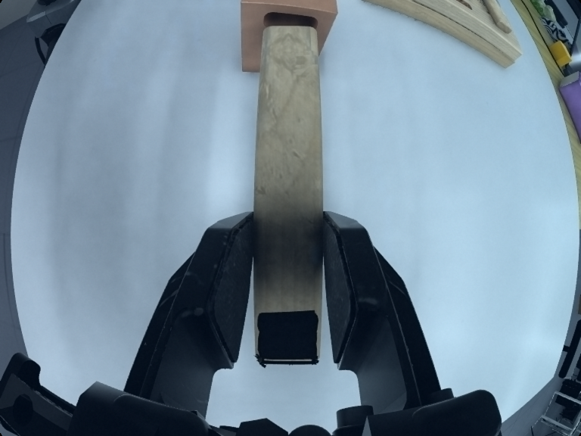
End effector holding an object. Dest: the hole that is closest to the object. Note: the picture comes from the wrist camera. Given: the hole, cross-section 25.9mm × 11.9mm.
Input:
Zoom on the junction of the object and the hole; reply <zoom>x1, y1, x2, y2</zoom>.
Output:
<zoom>200, 0, 480, 280</zoom>
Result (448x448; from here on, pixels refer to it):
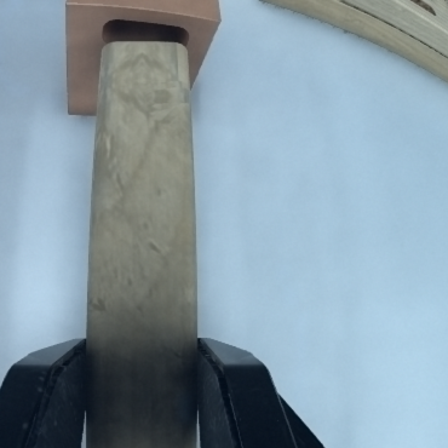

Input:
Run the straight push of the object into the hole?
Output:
Not yet. Twist the object 8° clockwise, as seen from its tail end. Then guide it straight in.

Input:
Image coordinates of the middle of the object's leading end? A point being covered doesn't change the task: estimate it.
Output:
(144, 51)

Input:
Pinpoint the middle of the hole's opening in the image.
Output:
(145, 36)

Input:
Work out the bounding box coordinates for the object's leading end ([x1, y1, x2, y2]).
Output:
[101, 39, 187, 63]

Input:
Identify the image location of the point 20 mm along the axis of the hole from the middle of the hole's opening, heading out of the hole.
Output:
(143, 81)

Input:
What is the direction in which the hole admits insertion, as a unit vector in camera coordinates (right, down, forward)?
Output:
[0.03, -1.00, 0.05]

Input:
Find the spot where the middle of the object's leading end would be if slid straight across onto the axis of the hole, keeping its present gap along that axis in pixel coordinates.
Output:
(144, 52)

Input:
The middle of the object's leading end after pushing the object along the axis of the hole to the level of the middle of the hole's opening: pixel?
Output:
(145, 35)
